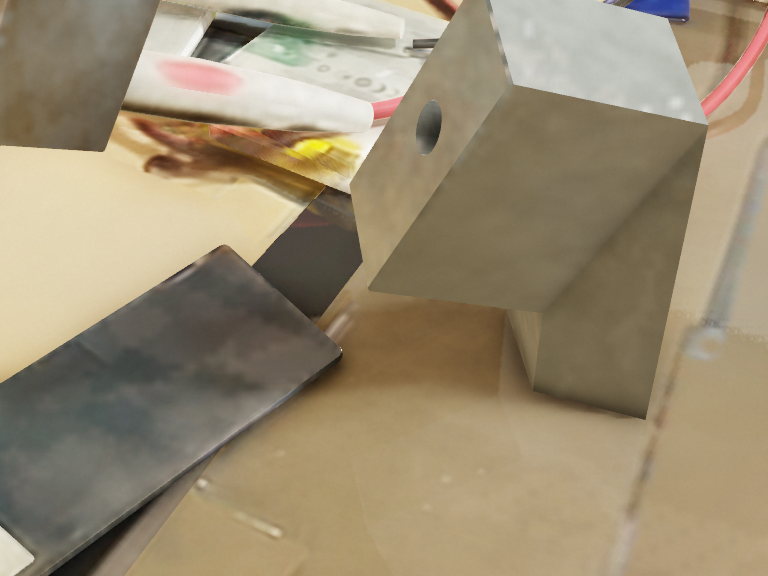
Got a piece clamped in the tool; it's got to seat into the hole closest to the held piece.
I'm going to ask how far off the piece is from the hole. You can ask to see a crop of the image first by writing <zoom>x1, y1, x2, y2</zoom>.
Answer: <zoom>170, 40, 490, 360</zoom>
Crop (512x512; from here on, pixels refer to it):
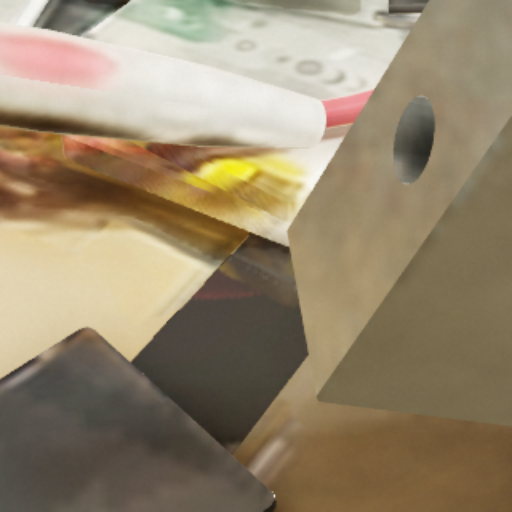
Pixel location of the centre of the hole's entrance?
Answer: [413, 140]
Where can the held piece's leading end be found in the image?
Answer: [311, 123]
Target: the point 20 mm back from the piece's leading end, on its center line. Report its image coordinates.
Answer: [167, 100]
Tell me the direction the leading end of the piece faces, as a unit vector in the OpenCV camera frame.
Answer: [0.81, 0.05, 0.59]
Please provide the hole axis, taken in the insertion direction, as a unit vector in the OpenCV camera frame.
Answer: [0.90, 0.12, 0.42]
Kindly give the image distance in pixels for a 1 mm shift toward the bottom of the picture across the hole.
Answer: 8.3
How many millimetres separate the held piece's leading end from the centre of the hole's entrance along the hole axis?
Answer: 13.8 mm
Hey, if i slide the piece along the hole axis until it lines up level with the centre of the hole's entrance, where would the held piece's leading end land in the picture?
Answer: [414, 142]
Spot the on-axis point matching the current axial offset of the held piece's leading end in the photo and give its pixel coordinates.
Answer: [310, 120]
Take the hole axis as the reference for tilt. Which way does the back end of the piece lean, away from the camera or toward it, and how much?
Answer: Toward the camera, 12 degrees.
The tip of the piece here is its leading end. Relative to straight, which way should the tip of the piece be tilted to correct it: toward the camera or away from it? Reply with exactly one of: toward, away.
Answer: toward
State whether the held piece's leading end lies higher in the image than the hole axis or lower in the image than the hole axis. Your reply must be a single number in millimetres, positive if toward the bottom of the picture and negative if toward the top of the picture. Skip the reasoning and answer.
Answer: 0.3
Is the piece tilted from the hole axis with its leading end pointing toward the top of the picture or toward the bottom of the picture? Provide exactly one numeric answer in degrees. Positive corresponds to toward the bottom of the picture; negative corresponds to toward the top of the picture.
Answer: -1
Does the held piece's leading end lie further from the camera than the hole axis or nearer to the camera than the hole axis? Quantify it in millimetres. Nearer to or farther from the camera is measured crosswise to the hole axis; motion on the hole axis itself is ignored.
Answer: 0.3 mm nearer
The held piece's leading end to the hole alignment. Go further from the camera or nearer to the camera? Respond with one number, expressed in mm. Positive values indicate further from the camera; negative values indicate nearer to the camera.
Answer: 0.3
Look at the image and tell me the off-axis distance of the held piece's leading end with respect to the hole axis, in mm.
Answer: 0.4
